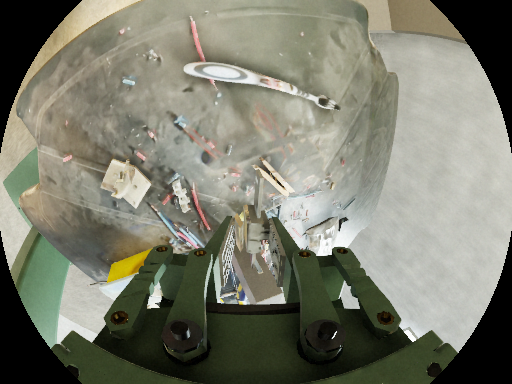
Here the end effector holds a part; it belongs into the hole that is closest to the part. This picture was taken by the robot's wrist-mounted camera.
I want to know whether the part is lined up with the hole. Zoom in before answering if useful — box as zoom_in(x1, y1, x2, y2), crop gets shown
zoom_in(190, 200, 300, 310)
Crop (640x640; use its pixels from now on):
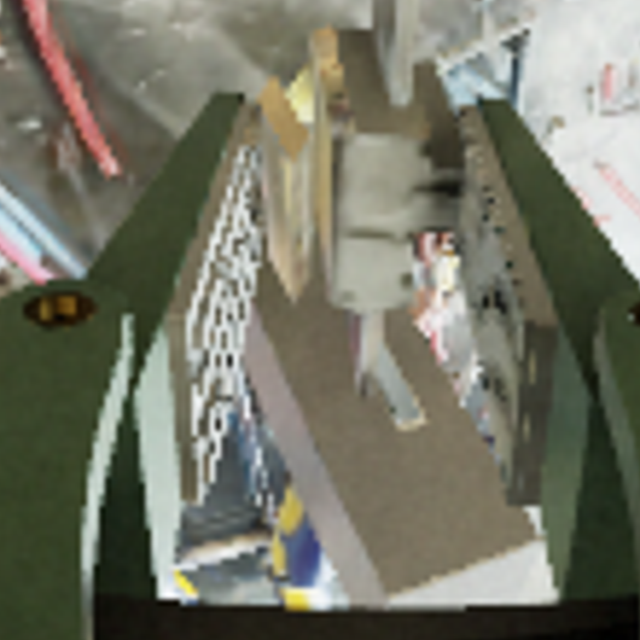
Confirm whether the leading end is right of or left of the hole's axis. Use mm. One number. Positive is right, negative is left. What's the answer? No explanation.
-6
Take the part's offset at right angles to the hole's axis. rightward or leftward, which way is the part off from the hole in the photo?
leftward
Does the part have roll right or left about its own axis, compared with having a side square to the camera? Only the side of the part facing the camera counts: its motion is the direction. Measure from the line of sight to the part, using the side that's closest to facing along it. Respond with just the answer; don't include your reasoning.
right
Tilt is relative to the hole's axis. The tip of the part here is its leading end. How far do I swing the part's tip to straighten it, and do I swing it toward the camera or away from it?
6°, away from the camera
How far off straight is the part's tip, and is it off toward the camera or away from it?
6°, toward the camera
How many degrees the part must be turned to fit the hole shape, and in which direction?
14° counterclockwise
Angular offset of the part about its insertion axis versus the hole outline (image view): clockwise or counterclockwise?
clockwise
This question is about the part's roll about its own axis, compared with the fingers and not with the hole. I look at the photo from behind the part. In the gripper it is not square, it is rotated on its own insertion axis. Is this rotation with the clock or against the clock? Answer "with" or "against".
against
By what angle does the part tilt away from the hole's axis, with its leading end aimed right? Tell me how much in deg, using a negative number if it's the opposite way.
1
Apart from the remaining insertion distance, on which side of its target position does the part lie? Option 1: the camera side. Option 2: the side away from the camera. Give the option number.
1
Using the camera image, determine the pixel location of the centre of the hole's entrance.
(388,379)
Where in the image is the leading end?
(358,359)
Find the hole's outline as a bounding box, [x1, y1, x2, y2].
[358, 337, 422, 423]
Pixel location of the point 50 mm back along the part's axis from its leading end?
(372,145)
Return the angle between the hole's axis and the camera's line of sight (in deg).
34°
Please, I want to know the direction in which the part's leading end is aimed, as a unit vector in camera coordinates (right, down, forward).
[-0.06, 0.89, 0.45]
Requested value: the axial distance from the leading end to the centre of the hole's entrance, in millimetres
23 mm
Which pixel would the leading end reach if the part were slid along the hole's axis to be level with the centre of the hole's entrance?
(353,423)
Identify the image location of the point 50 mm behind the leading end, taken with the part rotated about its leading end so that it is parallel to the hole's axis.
(374,167)
